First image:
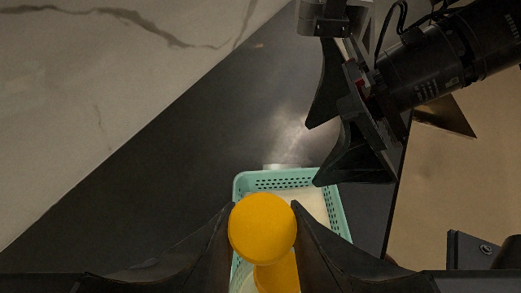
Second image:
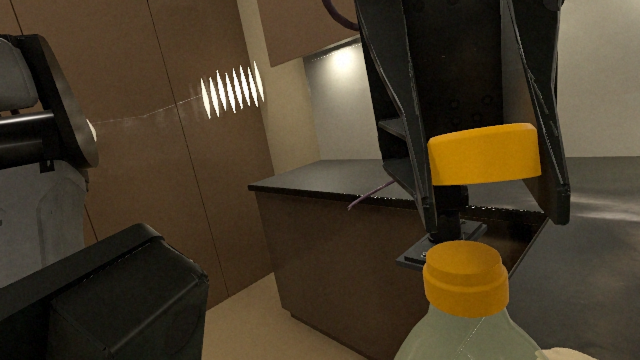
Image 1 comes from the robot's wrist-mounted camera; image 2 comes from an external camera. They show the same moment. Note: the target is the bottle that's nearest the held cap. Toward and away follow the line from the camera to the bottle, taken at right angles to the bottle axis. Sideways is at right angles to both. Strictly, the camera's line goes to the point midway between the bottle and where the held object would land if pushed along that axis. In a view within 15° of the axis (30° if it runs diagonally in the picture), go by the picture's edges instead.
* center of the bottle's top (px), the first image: [278, 269]
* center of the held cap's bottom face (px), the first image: [262, 230]
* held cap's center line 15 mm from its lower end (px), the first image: [261, 225]
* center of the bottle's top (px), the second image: [461, 255]
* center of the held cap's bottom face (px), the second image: [482, 179]
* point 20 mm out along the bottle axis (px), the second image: [457, 207]
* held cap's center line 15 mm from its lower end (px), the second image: [477, 135]
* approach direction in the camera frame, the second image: [0.18, 0.96, 0.22]
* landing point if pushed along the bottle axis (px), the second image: [488, 268]
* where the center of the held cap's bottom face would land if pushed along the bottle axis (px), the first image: [264, 251]
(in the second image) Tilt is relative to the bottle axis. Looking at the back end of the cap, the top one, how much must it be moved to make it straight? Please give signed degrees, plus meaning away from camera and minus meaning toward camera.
-13°
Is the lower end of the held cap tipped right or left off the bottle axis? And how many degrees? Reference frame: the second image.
right, 2 degrees
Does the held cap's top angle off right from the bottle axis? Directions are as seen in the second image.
no
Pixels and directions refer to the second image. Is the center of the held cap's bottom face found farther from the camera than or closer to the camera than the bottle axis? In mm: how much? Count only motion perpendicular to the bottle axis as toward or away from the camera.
closer, 9 mm
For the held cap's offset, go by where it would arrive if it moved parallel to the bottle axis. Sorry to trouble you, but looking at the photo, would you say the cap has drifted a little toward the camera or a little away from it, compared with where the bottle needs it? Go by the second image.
toward
